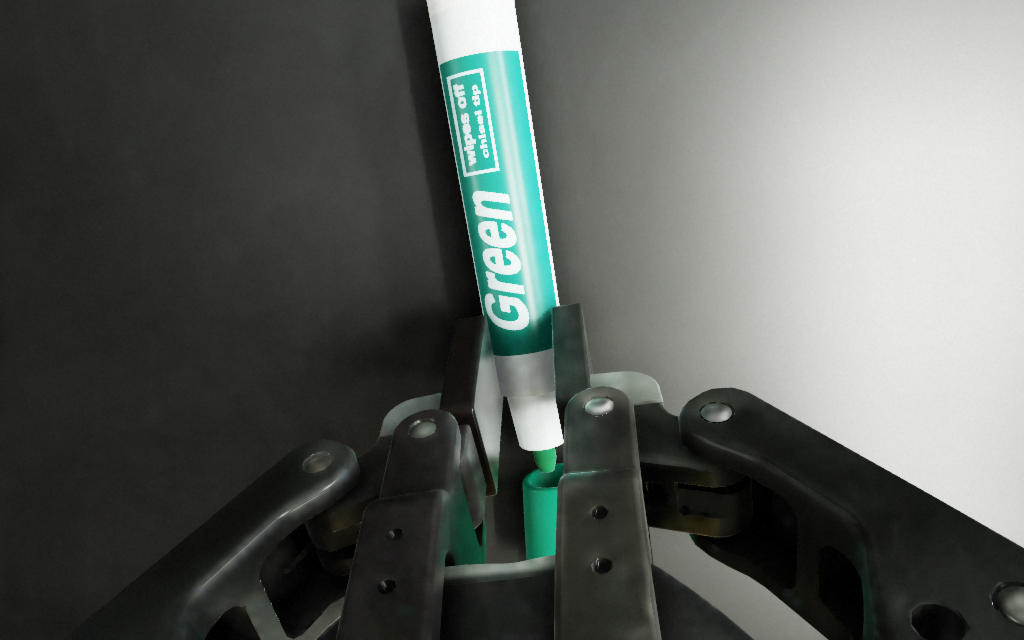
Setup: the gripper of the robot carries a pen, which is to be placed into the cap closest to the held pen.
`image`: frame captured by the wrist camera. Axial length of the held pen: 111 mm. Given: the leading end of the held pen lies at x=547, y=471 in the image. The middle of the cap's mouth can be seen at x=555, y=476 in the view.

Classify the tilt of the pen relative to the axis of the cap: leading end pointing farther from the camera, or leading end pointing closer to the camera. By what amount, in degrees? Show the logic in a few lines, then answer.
If it were straight, the pen would be seen about 68° from end-on
It's seen about 69° from end-on
Its back end leans 69 - 68 = 1° farther from the camera, so its leading end points closer to the camera
Answer: closer, 1°

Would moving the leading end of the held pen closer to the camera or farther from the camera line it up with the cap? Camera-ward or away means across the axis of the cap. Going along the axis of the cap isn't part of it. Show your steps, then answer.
Leading end at x=547, y=471, cap at x=555, y=476
Gap along the axis ≈ 2.3 mm
Pushed straight in, it lands at x=549, y=480
Its miss has a component of 2.8 px closer to the camera
Scale that way ≈ 1.61 px/mm
Offset = 2.8 / 1.61 = 1.7 mm
Answer: farther

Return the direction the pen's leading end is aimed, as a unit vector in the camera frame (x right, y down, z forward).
[0.16, 0.97, 0.16]

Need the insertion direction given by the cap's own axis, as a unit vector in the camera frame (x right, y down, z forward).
[0.16, 0.97, 0.17]

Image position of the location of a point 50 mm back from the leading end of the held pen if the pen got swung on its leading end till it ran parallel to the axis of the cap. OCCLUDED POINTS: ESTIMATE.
x=513, y=263

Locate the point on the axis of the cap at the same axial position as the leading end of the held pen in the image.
x=554, y=467
